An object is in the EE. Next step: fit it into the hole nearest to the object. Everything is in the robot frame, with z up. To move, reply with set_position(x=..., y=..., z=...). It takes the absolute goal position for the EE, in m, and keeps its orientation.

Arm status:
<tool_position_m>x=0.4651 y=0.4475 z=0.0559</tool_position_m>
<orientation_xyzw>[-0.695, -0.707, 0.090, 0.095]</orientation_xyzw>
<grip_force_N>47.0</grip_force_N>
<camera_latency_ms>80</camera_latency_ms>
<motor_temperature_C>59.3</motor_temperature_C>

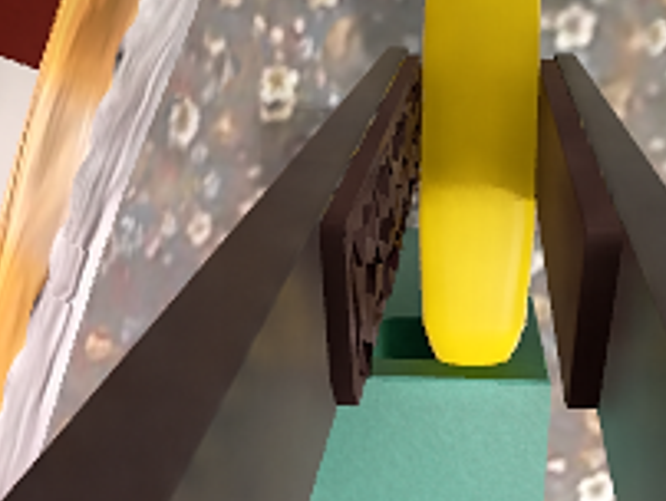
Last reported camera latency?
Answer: 80 ms
